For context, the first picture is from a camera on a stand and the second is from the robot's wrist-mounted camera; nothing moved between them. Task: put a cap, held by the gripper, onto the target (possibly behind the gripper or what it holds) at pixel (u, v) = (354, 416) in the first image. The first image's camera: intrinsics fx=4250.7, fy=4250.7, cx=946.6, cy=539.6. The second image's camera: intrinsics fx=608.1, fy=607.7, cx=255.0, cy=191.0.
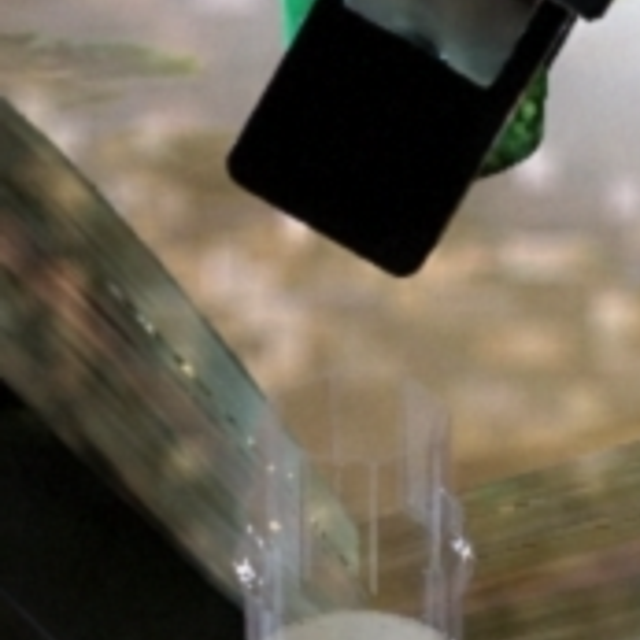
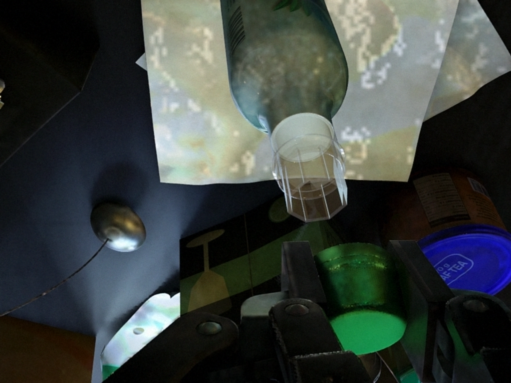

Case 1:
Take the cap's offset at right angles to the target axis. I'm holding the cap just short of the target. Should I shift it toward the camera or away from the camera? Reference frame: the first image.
I should shift it away from the camera.

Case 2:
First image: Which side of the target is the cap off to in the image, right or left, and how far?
Right, 6.6 mm

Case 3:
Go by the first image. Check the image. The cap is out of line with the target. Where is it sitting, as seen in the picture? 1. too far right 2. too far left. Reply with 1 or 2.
1

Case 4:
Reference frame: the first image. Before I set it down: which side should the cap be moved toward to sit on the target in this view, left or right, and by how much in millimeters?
Left, 6.6 millimeters

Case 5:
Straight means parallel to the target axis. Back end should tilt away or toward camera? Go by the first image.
toward

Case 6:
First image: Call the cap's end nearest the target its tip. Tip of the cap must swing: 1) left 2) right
1

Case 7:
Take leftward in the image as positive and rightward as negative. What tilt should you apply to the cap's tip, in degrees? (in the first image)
3°
